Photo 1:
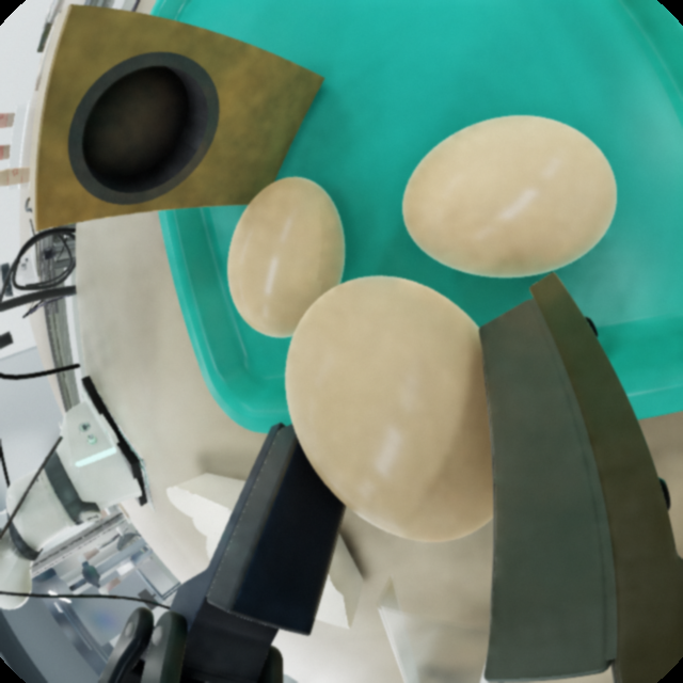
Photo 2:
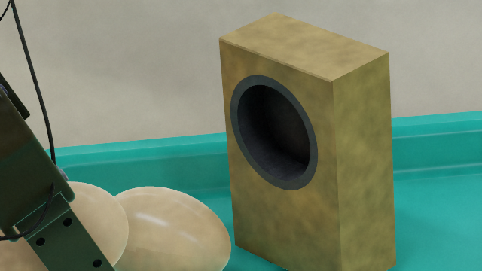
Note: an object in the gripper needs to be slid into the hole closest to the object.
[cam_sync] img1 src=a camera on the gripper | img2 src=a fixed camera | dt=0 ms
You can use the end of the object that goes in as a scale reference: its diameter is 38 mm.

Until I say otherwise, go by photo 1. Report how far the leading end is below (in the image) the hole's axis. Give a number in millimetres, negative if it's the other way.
+8.8

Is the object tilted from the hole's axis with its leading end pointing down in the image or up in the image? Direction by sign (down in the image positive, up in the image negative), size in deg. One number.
-18

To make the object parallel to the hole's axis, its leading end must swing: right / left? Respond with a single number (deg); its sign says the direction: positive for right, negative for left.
-10
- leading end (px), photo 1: [330, 290]
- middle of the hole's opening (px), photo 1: [148, 131]
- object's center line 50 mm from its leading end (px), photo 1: [452, 488]
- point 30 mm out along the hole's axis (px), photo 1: [188, 163]
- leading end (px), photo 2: [125, 216]
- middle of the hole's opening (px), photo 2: [273, 133]
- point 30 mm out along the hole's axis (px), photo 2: [220, 160]
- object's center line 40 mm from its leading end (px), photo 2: [28, 248]
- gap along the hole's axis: 76.6 mm
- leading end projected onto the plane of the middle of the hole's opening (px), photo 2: [264, 144]
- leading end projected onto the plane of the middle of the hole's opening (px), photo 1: [163, 148]
